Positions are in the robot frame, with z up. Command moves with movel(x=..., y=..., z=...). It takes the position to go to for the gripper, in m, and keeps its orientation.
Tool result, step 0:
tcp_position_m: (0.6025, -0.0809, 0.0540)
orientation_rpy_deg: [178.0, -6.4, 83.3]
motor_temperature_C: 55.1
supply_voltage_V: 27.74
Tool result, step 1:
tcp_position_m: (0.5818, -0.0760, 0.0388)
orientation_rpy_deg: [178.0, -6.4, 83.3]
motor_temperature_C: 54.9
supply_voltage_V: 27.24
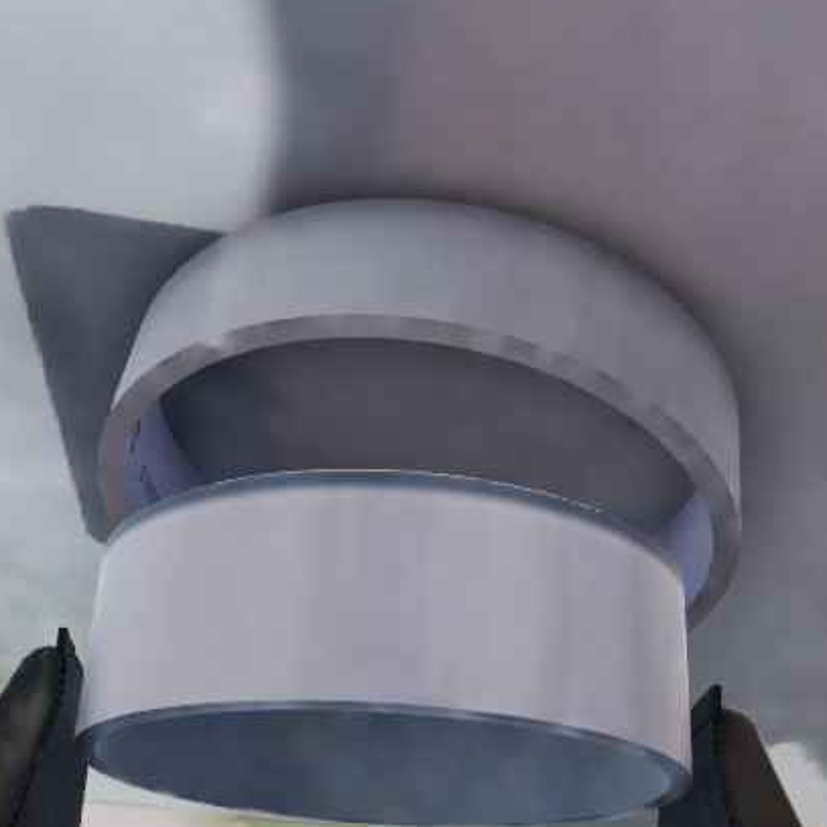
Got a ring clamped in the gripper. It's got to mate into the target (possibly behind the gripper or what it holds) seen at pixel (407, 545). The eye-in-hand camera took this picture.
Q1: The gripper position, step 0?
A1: (0.6025, -0.0809, 0.0540)
